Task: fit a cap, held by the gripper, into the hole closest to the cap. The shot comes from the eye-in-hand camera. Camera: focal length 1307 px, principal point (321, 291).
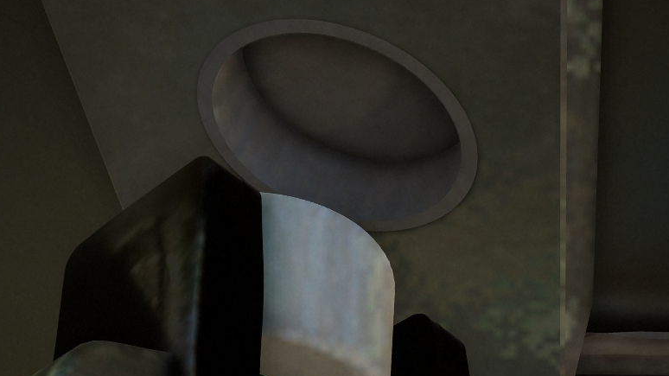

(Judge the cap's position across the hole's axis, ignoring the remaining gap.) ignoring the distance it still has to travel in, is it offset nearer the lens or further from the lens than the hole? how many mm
further from the lens, 2.9 mm

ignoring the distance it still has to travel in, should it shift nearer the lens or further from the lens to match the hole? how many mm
nearer the lens, 2.9 mm

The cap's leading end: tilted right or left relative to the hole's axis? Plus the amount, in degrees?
left, 13.7 degrees

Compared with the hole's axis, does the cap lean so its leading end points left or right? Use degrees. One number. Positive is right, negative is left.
-13.7

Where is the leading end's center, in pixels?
(260, 272)

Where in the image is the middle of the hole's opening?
(334, 133)

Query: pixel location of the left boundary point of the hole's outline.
(214, 81)

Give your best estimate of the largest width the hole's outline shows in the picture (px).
261 px

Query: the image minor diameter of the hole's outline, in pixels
170 px

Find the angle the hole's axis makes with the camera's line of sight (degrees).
49.5 degrees

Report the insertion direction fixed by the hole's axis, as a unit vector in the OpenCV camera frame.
[0.31, -0.77, 0.56]

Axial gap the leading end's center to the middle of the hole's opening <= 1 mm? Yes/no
no

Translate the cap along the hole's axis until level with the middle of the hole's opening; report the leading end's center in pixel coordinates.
(317, 143)

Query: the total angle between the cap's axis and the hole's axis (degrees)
14.2 degrees
